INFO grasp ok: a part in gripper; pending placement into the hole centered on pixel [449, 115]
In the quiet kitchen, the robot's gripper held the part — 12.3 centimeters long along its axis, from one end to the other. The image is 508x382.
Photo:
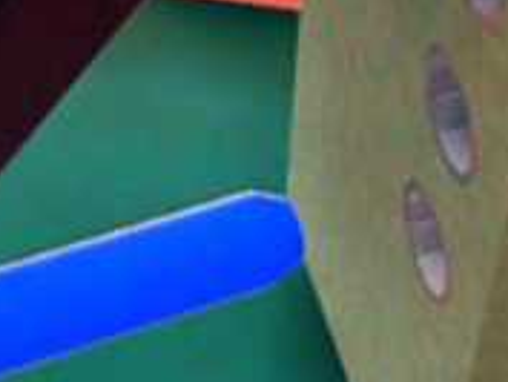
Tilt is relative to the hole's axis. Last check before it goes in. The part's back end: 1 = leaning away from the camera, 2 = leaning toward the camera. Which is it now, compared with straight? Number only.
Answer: 2

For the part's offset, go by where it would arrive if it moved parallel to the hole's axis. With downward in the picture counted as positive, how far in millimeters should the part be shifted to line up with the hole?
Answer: -6 mm

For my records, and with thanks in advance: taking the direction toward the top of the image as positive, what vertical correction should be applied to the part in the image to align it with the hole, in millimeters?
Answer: +6 mm

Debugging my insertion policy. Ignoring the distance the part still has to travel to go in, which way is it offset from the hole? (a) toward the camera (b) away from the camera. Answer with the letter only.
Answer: b

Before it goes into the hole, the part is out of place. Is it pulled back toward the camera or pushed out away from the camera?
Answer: Pushed out

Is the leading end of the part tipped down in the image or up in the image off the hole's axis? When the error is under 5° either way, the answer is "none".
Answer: none

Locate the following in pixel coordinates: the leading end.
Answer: (289,229)

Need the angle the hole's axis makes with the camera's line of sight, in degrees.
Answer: 73.9

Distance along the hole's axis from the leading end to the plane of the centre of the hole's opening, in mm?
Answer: 13 mm

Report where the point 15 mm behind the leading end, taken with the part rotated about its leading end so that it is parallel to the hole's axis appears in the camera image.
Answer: (108,274)

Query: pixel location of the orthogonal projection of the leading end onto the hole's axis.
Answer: (296,152)
